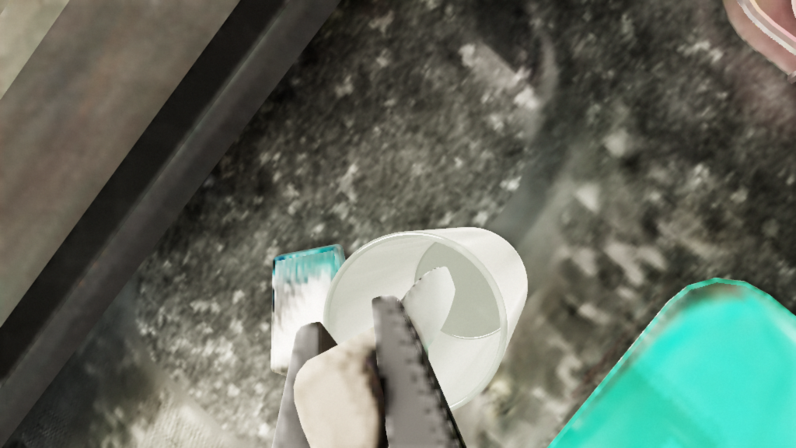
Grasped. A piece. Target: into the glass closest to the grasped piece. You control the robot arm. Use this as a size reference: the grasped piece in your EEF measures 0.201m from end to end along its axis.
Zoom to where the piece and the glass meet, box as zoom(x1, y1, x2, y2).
zoom(290, 8, 730, 448)
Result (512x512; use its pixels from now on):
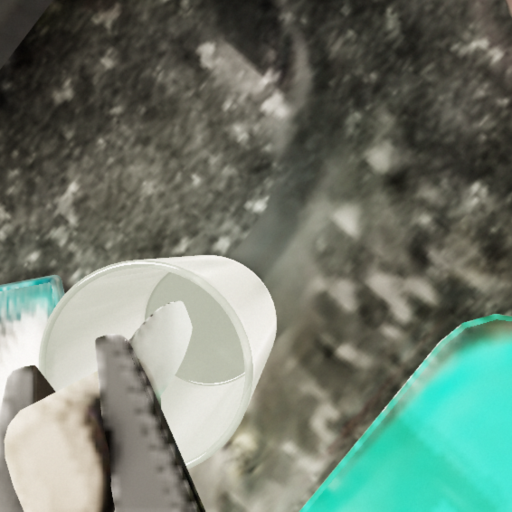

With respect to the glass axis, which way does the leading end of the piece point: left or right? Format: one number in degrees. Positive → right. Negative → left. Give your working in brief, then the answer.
Leading end at [186, 315]
50 mm back along its center line: [171, 326]
If it were straight, that would be at [150, 334]
The difference has a component of 20.5 px right
At about 3.92 px/mm, that's 20.5 / 3.92 = 5.2 mm
Its back end leans asin(5.2 / 50) = 6° that way, so its leading end points left
Final answer: -6

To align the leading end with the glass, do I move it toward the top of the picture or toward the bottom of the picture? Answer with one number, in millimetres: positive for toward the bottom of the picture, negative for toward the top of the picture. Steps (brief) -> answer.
Leading end at [186, 315], glass at [142, 369]
Gap along the axis ≈ 1.7 mm
Pushed straight in, it lands at [187, 314]
Its miss has a component of 55.6 px toward the top of the picture
Scale that way ≈ 3.28 px/mm
Offset = 55.6 / 3.28 = 17.0 mm
Final answer: +17.0

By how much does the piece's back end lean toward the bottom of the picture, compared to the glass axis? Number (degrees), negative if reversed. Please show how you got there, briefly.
Leading end at [186, 315]
50 mm back along its center line: [171, 326]
If it were straight, that would be at [150, 334]
The difference has a component of 8.6 px toward the top of the picture
At about 3.98 px/mm, that's 8.6 / 3.98 = 2.2 mm
Its back end leans asin(2.2 / 50) = 3° that way, so its leading end points toward the bottom of the picture
Final answer: -3

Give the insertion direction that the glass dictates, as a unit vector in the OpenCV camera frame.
[0.24, -0.03, 0.97]

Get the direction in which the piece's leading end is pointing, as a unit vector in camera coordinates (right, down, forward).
[0.13, 0.01, 0.99]

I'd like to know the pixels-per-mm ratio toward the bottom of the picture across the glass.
3.3
